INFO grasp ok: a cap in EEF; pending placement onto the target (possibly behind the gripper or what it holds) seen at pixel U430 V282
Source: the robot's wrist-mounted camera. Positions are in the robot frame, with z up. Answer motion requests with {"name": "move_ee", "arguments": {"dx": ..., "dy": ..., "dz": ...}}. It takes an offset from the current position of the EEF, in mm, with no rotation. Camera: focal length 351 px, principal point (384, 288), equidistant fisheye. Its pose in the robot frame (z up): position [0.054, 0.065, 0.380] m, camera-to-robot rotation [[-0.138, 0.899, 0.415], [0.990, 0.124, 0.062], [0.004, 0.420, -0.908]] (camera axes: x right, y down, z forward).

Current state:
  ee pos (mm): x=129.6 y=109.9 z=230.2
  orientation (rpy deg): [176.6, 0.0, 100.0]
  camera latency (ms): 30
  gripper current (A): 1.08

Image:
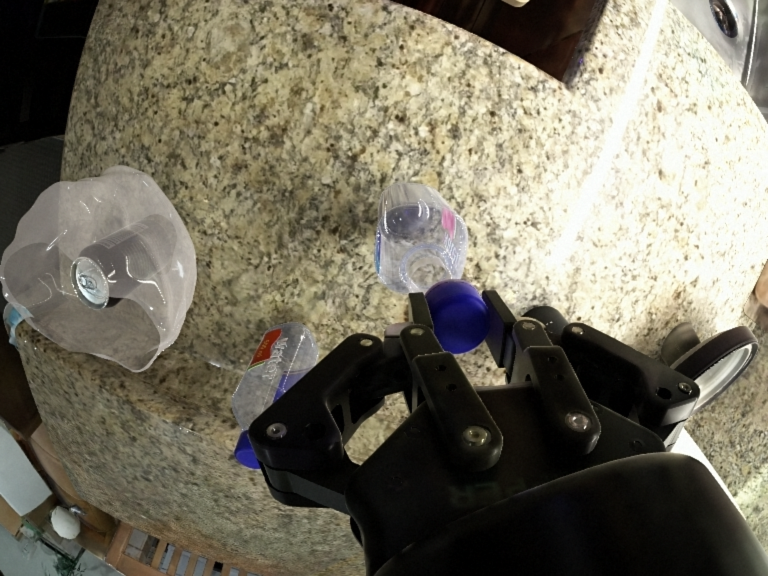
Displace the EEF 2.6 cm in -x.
{"name": "move_ee", "arguments": {"dx": -26.0, "dy": 0.0, "dz": 0.0}}
